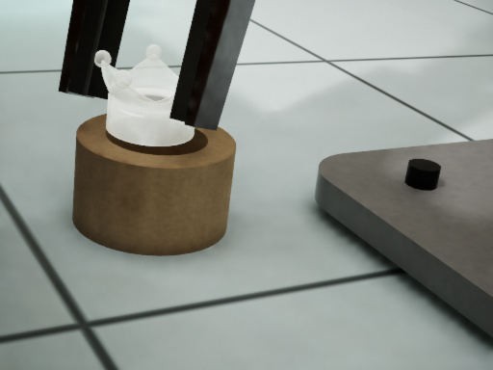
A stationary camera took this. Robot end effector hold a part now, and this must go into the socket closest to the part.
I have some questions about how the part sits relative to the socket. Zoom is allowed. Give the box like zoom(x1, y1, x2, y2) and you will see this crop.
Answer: zoom(70, 10, 260, 200)
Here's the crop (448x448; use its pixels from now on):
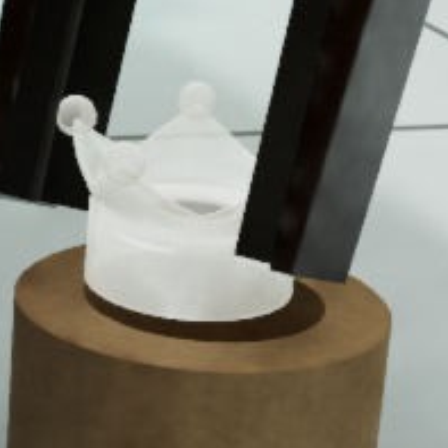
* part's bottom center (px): (188, 283)
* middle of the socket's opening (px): (205, 297)
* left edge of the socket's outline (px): (83, 287)
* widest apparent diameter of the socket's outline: 242 px
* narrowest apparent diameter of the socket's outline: 83 px
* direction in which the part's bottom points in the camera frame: [-0.12, 0.91, 0.39]
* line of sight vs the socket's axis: 70°
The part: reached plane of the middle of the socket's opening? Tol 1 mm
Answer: no
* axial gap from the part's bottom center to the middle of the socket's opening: 2.9 mm
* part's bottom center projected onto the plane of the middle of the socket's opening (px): (187, 298)
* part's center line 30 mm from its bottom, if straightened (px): (201, 128)
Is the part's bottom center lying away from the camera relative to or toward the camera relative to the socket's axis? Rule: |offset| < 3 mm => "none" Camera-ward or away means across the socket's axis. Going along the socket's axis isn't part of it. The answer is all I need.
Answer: none
